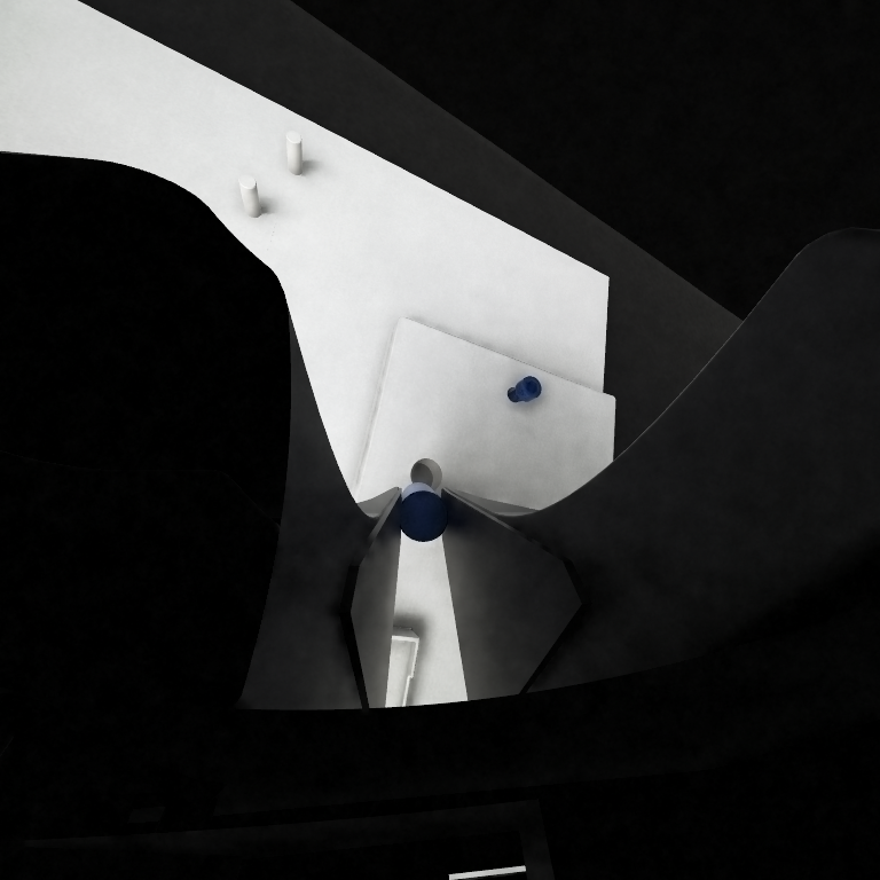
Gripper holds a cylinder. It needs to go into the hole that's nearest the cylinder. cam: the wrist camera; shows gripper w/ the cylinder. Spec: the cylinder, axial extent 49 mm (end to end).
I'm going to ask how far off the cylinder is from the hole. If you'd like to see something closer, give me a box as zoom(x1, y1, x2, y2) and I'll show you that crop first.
zoom(320, 420, 490, 590)
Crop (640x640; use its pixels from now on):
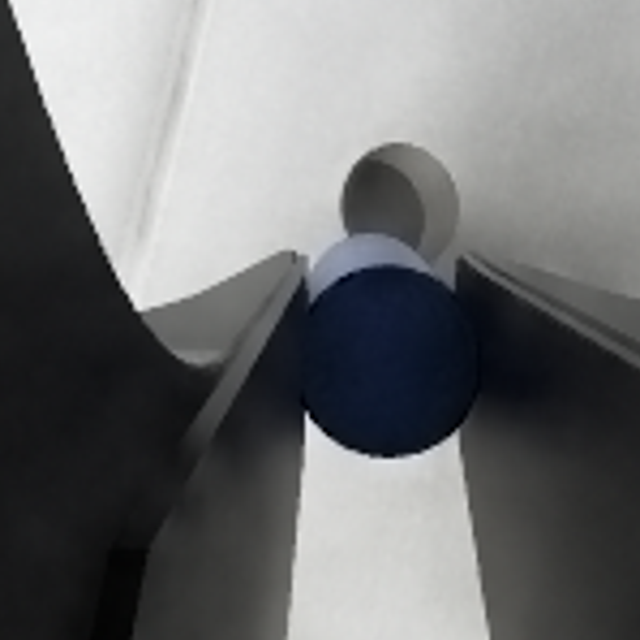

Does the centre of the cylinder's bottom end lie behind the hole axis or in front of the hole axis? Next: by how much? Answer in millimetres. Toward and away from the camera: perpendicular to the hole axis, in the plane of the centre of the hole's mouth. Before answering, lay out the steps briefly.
Leading end at [371, 299], hole at [401, 206]
Gap along the axis ≈ 12.6 mm
Pushed straight in, it lands at [342, 303]
Its miss has a component of 79.7 px toward the viewer
Scale that way ≈ 7.29 px/mm
Offset = 79.7 / 7.29 = 10.9 mm
Answer: In front, 10.9 mm

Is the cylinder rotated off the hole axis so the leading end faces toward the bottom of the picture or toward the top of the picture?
Up

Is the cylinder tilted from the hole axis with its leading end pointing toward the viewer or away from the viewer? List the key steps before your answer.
Leading end at [371, 299]
30 mm back along its center line: [380, 331]
If it were straight, that would be at [460, 287]
The difference has a component of 83.1 px toward the viewer
At about 9.71 px/mm, that's 83.1 / 9.71 = 8.6 mm
Its back end leans asin(8.6 / 30) = 17° that way, so its leading end points away from the viewer
Answer: Away

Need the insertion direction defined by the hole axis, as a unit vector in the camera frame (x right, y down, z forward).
[-0.35, 0.20, 0.91]

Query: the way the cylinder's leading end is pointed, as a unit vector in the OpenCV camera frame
[-0.09, 0.07, 0.99]
